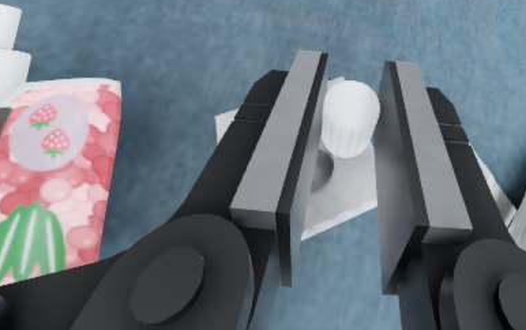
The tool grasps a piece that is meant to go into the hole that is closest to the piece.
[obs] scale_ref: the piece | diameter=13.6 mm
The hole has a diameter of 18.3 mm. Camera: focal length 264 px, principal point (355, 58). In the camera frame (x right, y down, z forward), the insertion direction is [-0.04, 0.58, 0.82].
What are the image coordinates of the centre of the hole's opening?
(307, 164)
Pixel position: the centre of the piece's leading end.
(345, 135)
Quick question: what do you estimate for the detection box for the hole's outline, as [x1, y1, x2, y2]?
[281, 138, 333, 193]
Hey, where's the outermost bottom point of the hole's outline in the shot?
(304, 194)
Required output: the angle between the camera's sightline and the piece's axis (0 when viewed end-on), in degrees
25°
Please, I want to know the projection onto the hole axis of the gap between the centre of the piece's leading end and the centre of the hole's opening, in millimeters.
24 mm
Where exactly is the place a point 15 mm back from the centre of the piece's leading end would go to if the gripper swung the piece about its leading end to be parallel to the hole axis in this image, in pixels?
(346, 114)
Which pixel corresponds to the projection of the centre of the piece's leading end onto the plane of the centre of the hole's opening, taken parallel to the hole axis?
(344, 158)
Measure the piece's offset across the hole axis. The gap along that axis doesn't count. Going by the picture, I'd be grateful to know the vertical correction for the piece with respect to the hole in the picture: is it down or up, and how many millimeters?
Down, 2 mm
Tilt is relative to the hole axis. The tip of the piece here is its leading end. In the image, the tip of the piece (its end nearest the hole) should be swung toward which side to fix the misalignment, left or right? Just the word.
right
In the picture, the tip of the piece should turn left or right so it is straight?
right
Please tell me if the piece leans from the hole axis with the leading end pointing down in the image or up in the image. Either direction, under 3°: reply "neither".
Down
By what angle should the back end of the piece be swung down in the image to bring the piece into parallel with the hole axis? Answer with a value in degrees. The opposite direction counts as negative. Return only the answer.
6
